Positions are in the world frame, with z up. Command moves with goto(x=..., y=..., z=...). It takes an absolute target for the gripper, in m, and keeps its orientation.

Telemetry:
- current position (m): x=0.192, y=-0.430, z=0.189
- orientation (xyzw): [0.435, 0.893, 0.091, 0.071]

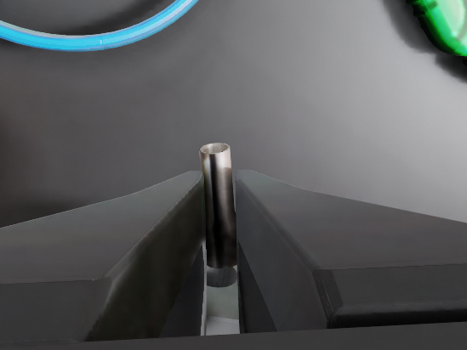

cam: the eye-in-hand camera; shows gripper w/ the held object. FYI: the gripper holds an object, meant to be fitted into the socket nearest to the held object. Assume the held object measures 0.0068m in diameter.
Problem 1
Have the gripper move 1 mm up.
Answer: goto(x=0.192, y=-0.430, z=0.190)
